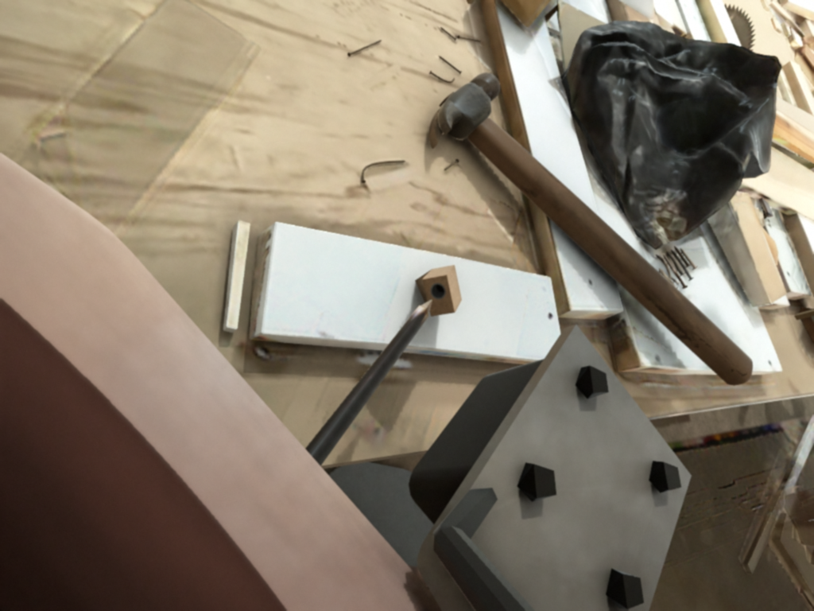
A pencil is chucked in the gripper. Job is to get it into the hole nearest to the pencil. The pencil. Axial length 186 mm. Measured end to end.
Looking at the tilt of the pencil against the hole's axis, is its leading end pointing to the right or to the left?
right
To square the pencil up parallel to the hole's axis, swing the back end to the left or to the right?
right
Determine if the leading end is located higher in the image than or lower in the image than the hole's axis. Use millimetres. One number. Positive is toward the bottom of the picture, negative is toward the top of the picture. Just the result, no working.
3
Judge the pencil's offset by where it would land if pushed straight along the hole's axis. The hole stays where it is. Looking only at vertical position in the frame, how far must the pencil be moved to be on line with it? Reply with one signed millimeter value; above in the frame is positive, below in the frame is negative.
+3 mm
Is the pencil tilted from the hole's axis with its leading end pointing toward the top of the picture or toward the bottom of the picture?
up
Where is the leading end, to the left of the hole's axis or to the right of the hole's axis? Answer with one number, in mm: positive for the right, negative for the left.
-2
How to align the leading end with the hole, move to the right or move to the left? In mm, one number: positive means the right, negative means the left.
2
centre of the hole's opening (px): (437, 291)
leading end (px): (431, 300)
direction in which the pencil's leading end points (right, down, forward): [0.36, -0.42, 0.83]
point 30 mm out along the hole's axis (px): (426, 306)
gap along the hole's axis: 9 mm
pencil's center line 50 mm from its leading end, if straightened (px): (409, 330)
